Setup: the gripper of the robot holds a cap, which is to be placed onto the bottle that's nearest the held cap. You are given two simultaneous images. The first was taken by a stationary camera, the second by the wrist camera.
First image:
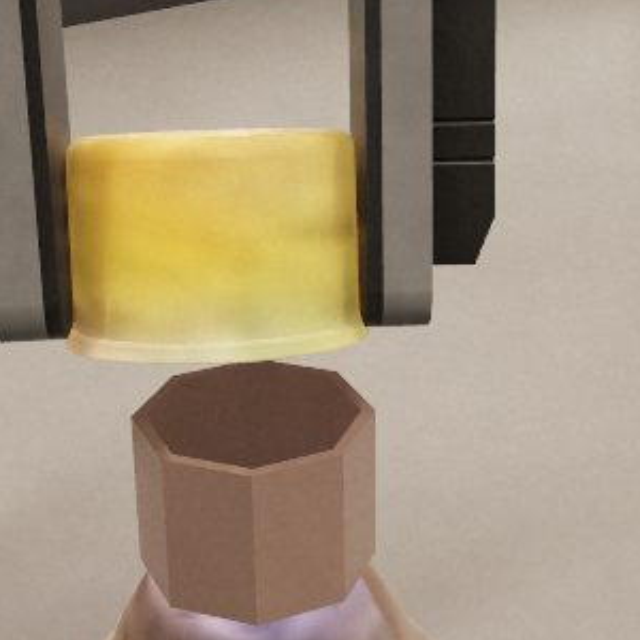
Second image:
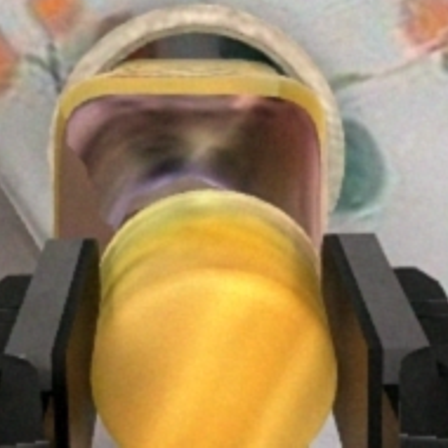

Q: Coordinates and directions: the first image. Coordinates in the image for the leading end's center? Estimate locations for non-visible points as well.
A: [218, 339]
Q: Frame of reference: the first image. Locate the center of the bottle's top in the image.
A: [254, 413]
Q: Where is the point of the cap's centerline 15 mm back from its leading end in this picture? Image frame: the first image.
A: [213, 201]
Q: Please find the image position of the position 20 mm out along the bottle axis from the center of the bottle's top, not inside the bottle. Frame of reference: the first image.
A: [248, 246]
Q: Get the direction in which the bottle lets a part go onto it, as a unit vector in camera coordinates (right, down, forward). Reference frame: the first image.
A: [0.00, 0.92, 0.39]
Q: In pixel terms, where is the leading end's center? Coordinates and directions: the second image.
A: [210, 294]
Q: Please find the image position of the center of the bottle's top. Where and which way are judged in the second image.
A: [186, 279]
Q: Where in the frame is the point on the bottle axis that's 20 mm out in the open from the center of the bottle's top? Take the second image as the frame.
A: [184, 312]
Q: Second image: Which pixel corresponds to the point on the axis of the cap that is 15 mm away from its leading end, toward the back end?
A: [213, 354]
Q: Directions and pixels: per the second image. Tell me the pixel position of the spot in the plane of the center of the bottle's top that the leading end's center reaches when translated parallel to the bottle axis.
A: [210, 279]
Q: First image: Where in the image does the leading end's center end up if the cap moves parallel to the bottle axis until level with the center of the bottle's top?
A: [221, 414]
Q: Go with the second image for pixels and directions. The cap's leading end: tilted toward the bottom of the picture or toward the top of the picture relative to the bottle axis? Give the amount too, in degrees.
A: Up, 17°
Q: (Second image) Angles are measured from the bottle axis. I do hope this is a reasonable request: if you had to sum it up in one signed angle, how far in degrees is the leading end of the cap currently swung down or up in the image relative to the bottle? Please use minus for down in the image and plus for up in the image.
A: +17°
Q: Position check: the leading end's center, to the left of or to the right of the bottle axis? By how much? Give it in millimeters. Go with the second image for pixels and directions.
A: Right, 3.5 mm
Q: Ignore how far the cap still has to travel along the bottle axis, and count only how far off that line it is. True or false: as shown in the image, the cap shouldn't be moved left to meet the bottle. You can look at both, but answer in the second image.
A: False
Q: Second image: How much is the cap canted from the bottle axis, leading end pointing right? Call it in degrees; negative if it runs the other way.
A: -1
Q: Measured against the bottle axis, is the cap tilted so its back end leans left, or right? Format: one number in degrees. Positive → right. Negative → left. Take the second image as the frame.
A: 1
